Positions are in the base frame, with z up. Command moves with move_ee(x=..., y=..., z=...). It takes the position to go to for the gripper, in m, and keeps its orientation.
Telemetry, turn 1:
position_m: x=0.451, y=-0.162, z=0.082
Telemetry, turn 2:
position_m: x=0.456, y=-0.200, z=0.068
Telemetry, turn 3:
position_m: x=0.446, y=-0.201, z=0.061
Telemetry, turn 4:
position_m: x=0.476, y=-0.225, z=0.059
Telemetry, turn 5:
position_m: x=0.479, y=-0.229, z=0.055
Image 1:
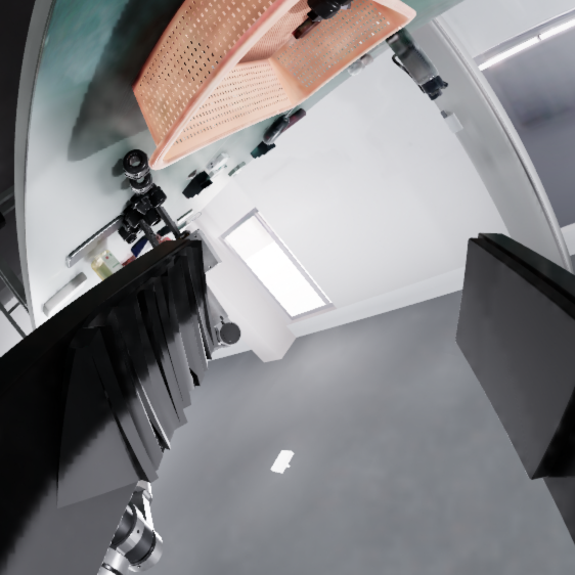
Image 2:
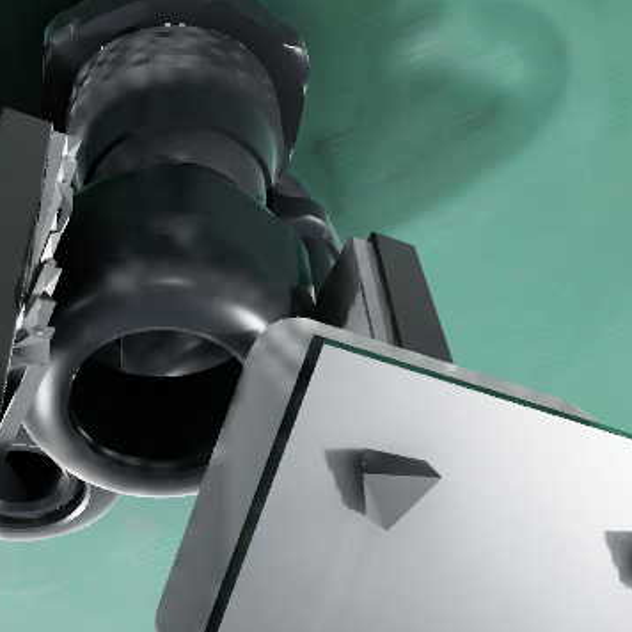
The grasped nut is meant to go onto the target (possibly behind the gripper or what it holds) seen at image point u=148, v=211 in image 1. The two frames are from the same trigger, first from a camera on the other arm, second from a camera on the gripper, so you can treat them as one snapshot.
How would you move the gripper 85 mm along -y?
move_ee(x=0.479, y=-0.314, z=0.055)
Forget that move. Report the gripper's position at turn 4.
x=0.476, y=-0.225, z=0.059
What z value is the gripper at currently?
0.055 m
